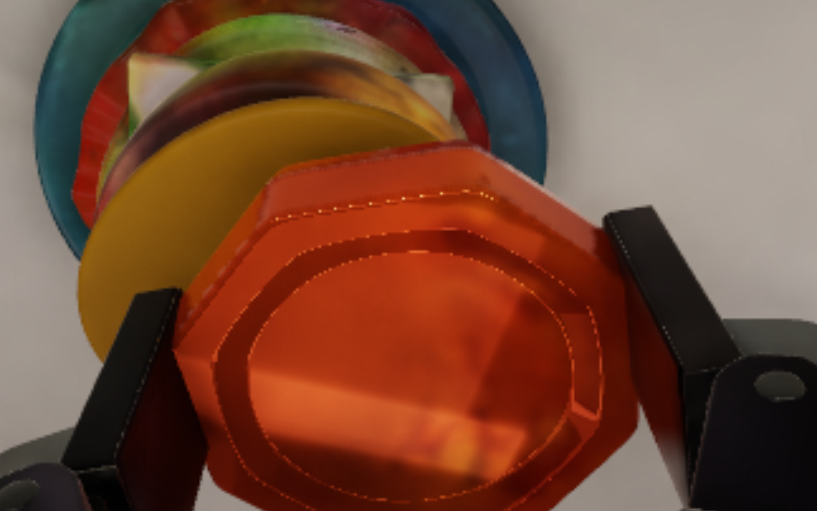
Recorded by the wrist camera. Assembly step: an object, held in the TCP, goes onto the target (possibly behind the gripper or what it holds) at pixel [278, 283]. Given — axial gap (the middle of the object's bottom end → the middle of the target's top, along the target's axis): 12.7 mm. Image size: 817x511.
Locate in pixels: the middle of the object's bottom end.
(407, 326)

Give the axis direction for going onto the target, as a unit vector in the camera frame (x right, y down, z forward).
[-0.03, -0.49, 0.87]

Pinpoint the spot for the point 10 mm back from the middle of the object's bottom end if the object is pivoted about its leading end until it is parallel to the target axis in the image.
(410, 370)

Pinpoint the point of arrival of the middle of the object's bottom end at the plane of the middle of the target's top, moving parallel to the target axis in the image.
(404, 277)

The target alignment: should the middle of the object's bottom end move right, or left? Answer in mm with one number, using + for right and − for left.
-20.5

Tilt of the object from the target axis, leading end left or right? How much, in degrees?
0 deg

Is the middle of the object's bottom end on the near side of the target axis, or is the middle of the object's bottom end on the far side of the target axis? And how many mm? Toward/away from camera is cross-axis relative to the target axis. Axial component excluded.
2.1 mm to the near side
